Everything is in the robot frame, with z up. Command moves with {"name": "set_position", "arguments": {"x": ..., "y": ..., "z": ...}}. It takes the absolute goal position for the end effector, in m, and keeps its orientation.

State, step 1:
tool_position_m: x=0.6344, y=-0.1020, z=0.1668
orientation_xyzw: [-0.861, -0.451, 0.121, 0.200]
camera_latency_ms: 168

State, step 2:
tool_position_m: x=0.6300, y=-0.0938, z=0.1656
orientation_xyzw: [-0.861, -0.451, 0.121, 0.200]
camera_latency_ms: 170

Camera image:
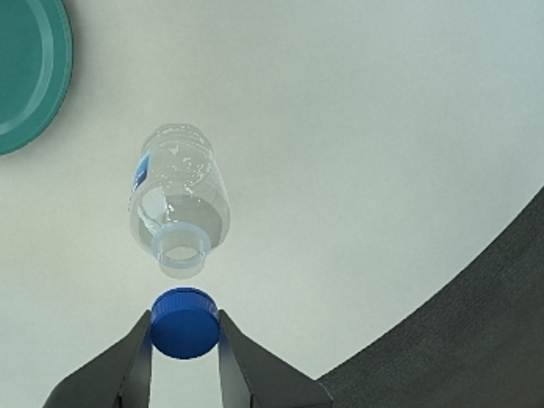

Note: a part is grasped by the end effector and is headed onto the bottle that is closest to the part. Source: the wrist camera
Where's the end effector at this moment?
x=0.6300, y=-0.0938, z=0.1656

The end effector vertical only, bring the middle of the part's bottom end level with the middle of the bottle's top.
{"name": "set_position", "arguments": {"x": 0.6300, "y": -0.0938, "z": 0.1329}}

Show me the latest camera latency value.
170 ms
